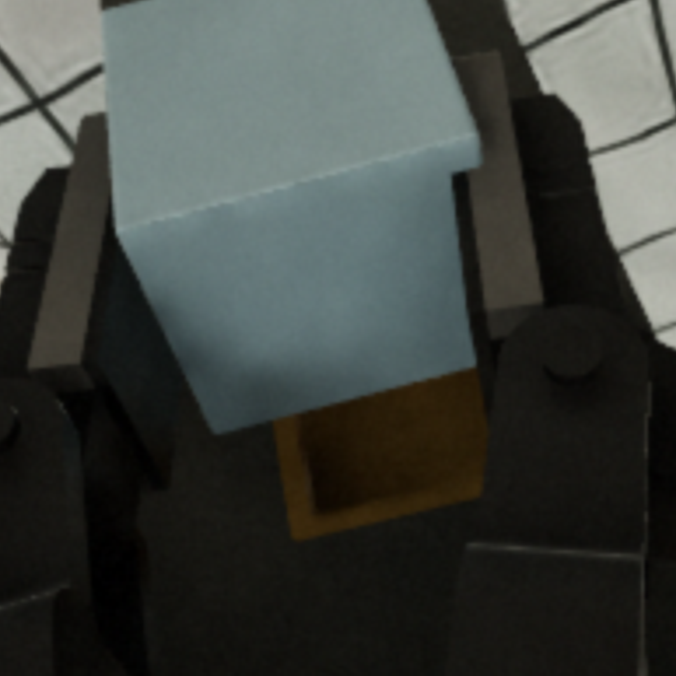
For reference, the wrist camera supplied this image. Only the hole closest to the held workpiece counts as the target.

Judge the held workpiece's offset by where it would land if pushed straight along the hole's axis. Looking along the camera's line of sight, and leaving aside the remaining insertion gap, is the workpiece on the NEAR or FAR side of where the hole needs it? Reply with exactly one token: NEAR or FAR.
NEAR

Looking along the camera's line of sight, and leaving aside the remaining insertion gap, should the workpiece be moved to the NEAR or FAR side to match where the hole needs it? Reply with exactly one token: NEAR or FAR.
FAR

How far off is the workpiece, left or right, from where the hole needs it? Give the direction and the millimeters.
9 mm left

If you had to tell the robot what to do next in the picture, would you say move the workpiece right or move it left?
I'd say move it right.

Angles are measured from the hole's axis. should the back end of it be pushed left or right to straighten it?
right

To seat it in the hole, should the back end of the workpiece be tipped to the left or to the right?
right

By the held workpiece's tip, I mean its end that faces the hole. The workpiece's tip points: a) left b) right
b
